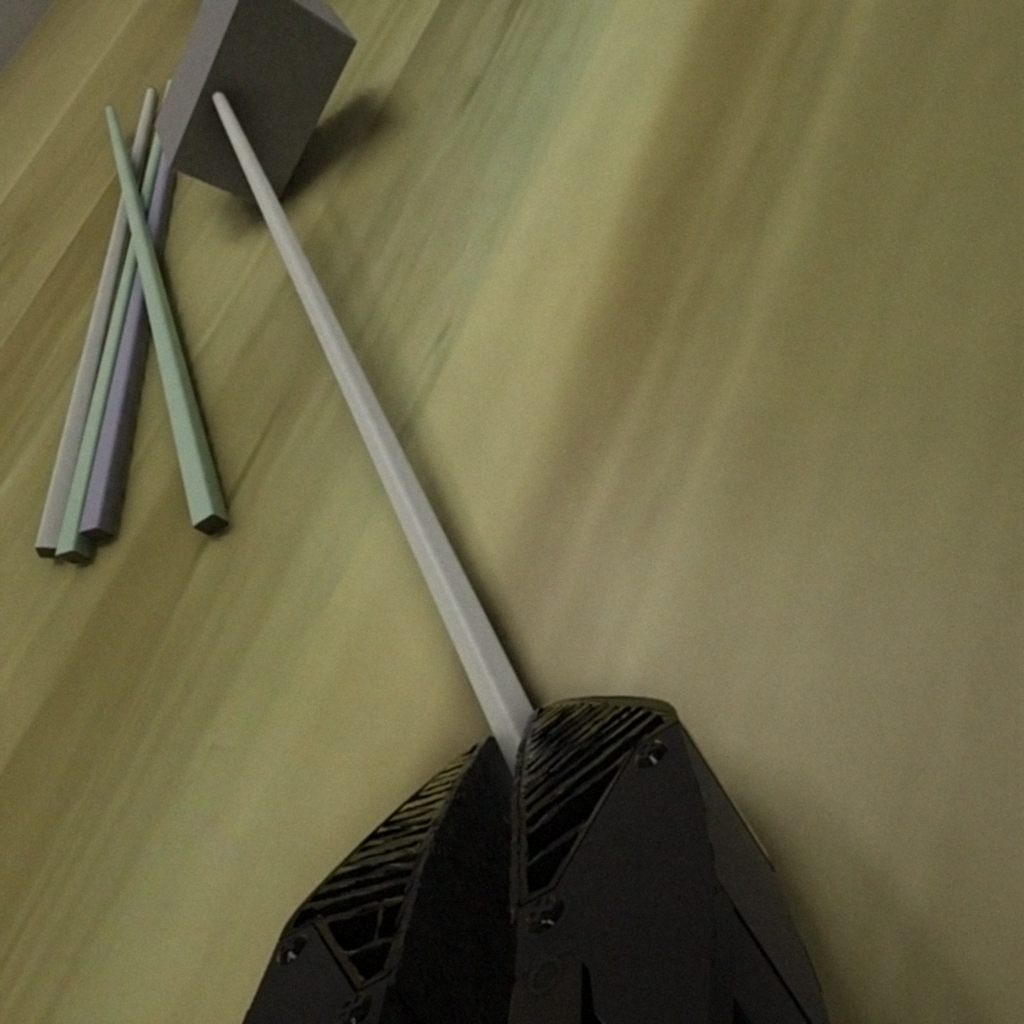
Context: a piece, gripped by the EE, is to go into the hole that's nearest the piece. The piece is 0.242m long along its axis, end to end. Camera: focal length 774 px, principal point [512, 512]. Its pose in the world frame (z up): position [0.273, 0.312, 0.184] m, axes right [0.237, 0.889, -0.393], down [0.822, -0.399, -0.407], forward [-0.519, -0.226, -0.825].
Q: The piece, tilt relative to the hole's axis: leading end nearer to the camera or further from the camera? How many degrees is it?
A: nearer, 9 degrees
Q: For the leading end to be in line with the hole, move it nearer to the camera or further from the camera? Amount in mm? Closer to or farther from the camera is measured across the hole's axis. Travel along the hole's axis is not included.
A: further, 3.2 mm
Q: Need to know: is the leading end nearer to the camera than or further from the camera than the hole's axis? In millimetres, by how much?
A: nearer, 3.2 mm
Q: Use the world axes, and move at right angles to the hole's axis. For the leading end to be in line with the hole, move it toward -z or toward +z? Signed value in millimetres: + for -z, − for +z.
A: 3.0
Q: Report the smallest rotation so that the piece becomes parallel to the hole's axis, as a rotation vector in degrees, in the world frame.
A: [2, -9, 2]
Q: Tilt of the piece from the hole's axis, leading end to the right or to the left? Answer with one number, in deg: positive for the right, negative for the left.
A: 0
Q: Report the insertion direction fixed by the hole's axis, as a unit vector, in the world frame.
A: [-0.98, -0.20, 0.00]
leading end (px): [218, 96]
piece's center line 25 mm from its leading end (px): [240, 143]
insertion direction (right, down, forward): [-0.41, -0.73, 0.55]
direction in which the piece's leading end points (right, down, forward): [-0.43, -0.80, 0.42]
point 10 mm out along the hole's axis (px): [227, 118]
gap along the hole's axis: 1.4 mm
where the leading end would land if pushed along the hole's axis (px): [217, 94]
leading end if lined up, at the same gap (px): [222, 106]
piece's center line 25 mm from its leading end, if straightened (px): [234, 132]
